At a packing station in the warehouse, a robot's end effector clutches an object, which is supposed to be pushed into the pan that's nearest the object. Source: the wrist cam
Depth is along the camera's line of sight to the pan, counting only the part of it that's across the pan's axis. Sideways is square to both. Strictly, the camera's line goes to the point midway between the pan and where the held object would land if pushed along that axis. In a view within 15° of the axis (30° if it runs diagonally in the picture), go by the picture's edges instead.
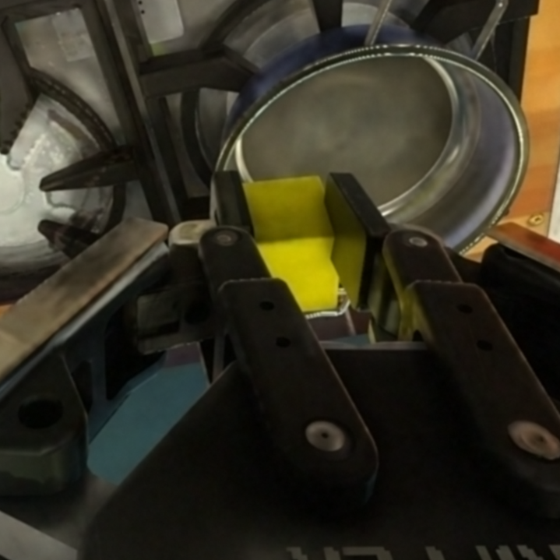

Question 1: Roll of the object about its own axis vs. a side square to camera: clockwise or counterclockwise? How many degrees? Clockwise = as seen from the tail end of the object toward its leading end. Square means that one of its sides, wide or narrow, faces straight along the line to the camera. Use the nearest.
clockwise, 8°

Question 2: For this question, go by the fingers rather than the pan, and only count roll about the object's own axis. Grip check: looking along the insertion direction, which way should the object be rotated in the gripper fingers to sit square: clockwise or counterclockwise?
Clockwise

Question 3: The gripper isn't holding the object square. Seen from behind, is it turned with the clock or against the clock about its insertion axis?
It's turned against the clock.
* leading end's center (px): (272, 215)
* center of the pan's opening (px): (367, 188)
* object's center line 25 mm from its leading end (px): (285, 270)
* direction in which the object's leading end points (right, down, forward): [-0.02, -0.56, 0.83]
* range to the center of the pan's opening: 20.2 cm
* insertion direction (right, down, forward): [-0.01, -0.58, 0.81]
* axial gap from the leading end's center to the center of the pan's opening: 4.3 mm
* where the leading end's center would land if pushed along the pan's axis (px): (271, 207)
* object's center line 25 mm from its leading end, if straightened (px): (285, 272)
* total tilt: 1°
